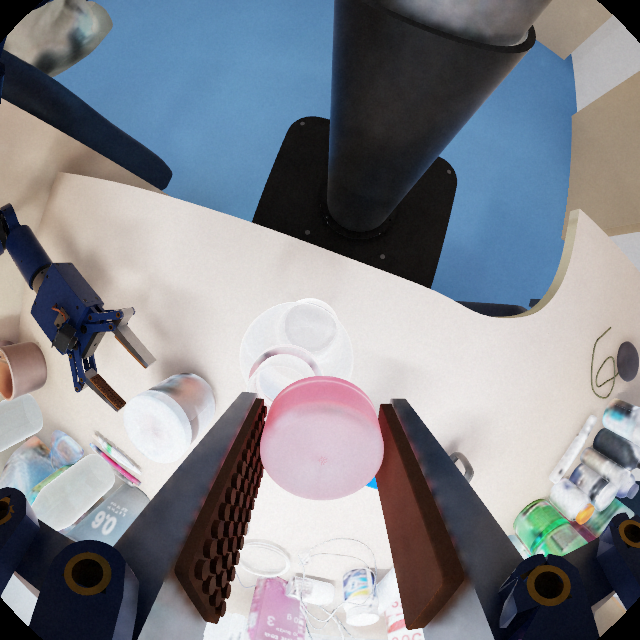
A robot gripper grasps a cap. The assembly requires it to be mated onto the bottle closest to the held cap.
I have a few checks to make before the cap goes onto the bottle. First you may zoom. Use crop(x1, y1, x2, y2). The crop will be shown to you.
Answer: crop(220, 300, 460, 540)
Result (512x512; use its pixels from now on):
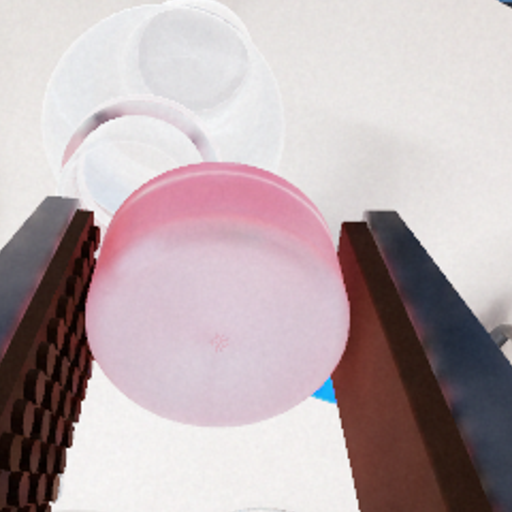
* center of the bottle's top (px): (128, 206)
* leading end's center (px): (218, 268)
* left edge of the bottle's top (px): (55, 188)
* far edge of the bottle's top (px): (115, 272)
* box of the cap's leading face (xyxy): [101, 159, 335, 359]
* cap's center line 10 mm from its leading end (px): (217, 309)
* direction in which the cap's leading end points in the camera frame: [0.01, -0.16, 0.99]
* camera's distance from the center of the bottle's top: 10.9 cm
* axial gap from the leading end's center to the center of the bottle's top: 23.8 mm
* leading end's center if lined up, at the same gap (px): (103, 265)
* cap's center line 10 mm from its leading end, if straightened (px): (217, 304)
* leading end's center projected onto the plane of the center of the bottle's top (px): (219, 208)

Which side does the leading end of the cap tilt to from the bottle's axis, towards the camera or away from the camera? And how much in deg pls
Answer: 4° towards

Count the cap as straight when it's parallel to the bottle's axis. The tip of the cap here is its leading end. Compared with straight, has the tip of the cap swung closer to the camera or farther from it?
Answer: closer
